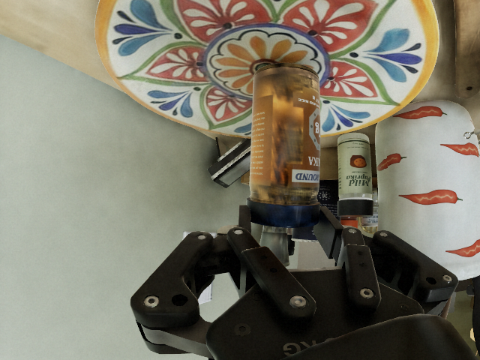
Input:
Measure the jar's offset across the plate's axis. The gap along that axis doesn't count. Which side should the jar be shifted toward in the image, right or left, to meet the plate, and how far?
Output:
Left, 15.5 mm
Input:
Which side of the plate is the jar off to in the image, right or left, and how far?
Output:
Right, 15.5 mm
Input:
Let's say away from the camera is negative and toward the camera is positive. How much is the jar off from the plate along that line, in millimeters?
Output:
+8.3 mm
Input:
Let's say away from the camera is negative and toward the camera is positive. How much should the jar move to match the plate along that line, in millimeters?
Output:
-8.3 mm
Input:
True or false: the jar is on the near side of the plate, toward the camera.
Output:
True
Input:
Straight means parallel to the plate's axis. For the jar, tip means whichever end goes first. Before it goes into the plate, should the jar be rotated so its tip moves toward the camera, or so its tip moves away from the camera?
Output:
It should be rotated so its tip moves away from the camera.
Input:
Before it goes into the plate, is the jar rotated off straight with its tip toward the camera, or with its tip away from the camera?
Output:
It's rotated with its tip toward the camera.
